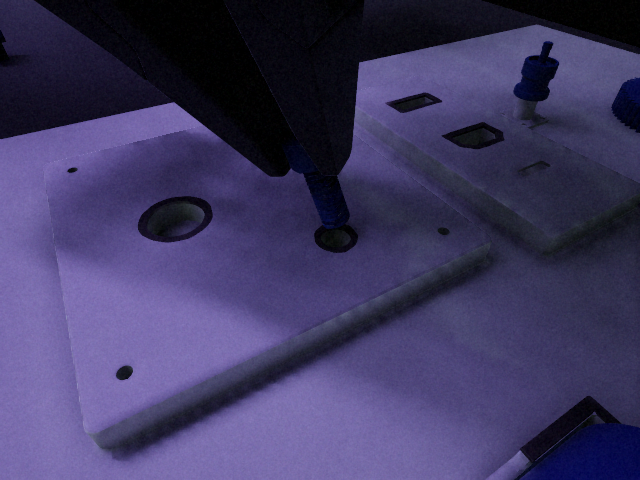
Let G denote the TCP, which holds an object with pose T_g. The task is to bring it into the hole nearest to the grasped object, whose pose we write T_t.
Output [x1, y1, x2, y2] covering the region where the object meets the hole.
[270, 150, 380, 260]
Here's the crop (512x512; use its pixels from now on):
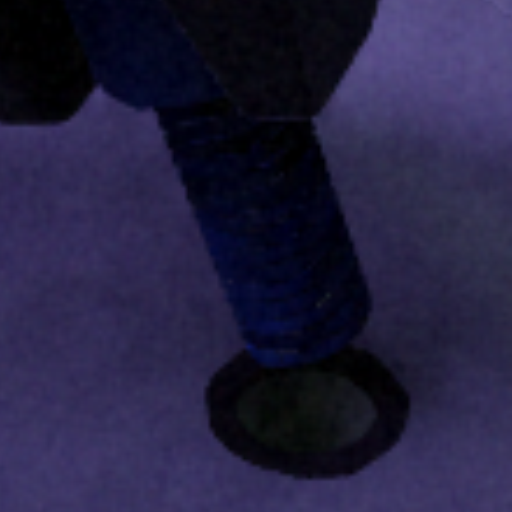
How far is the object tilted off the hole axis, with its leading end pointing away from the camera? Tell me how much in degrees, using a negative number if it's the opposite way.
-1
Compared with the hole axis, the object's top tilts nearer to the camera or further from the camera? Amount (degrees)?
1° further
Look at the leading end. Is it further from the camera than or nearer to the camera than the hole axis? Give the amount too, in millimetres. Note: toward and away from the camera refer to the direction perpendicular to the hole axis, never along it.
3 mm further
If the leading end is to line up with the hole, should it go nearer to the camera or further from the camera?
nearer
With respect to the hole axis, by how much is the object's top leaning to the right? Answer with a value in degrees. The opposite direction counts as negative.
-18
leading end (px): (308, 322)
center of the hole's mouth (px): (306, 404)
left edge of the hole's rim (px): (235, 401)
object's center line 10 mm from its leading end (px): (261, 192)
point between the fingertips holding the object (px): (169, 91)
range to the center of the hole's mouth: 11.8 cm
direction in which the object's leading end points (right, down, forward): [0.30, 0.73, 0.61]
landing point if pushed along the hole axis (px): (305, 375)
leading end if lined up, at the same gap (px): (308, 351)
